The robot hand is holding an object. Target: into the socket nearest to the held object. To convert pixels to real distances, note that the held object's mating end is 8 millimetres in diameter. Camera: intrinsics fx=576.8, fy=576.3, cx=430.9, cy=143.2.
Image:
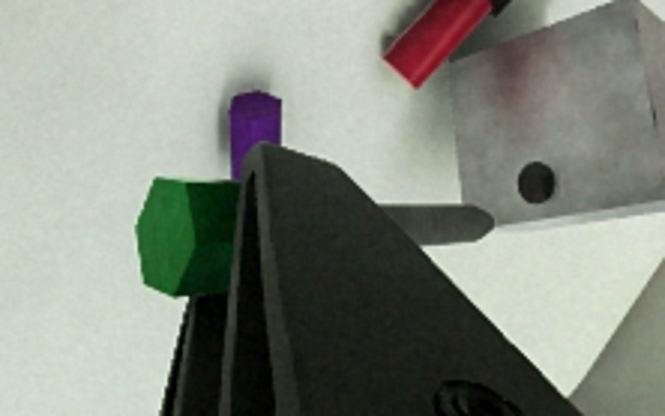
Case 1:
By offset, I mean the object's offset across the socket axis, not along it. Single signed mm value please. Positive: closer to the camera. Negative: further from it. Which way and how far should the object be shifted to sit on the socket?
-2.7
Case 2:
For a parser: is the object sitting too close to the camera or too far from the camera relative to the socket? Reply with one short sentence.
It is too close to the camera.
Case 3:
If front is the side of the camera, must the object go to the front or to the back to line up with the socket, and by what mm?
To the back, 2.7 mm.
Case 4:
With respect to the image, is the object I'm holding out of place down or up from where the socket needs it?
down
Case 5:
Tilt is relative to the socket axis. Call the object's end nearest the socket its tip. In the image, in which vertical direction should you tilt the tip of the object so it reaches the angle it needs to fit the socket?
Down
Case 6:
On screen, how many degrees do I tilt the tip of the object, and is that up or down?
2°, down
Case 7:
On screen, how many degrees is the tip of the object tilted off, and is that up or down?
2°, up
